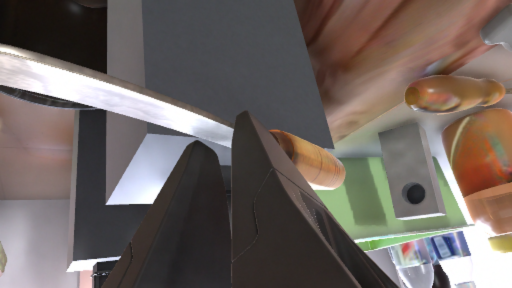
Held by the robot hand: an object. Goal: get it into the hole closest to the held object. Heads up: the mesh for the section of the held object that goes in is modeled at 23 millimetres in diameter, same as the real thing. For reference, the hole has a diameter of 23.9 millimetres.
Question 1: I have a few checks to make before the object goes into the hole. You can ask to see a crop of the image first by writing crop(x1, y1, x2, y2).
crop(200, 28, 460, 288)
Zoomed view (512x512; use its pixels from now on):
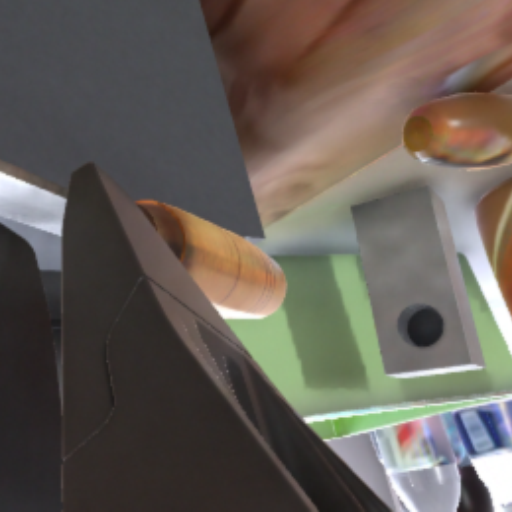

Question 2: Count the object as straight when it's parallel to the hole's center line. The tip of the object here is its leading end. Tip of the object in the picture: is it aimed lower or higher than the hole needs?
higher

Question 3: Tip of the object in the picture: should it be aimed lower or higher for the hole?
lower

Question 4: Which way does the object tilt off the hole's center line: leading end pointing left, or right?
left

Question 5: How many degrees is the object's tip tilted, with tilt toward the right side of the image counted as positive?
-9.9°

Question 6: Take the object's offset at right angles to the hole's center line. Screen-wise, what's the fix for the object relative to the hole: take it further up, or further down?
Take it further up on the screen.

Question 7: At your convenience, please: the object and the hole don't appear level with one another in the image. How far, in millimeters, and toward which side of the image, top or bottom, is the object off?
Toward the bottom, 7.1 mm

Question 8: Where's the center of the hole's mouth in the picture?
(419, 325)

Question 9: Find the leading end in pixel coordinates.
(253, 286)

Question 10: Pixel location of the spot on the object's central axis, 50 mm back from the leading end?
(198, 266)

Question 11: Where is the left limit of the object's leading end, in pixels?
(222, 289)

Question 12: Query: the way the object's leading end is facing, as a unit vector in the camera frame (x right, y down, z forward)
[0.47, 0.18, 0.87]

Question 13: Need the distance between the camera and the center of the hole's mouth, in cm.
40.4 cm

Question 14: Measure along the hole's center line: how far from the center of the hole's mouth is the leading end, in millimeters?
Can't tell exactly from nearly end-on: roughly 177 to 218 mm. A look from the side would help.

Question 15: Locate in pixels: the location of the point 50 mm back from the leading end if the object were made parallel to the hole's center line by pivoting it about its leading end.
(168, 258)

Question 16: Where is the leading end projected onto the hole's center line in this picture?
(260, 263)

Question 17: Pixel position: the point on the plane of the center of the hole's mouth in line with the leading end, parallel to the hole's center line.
(416, 338)
